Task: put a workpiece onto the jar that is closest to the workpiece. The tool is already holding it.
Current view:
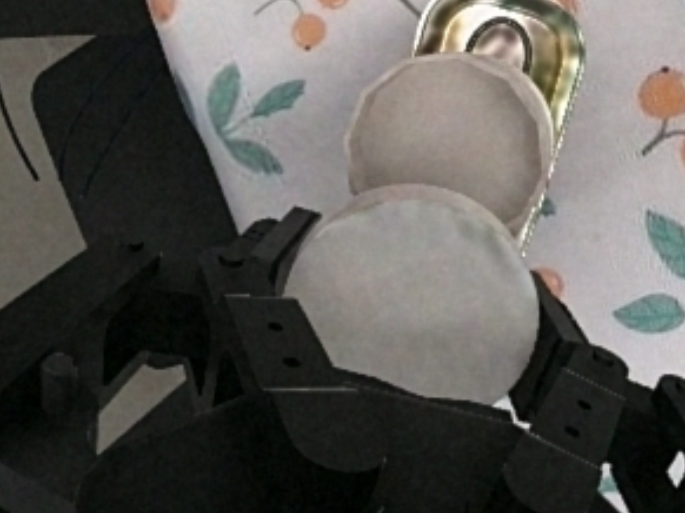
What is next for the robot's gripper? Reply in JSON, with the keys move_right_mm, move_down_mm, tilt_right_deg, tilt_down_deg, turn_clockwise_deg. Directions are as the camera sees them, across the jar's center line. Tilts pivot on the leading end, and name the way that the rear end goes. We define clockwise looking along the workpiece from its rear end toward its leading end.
{"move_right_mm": 4.0, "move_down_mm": -31.2, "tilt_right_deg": -14, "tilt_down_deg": -3, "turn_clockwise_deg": 0}
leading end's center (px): [409, 303]
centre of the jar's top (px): [443, 157]
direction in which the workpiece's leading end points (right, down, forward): [0.07, -0.38, 0.92]
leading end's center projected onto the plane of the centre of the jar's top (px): [422, 283]
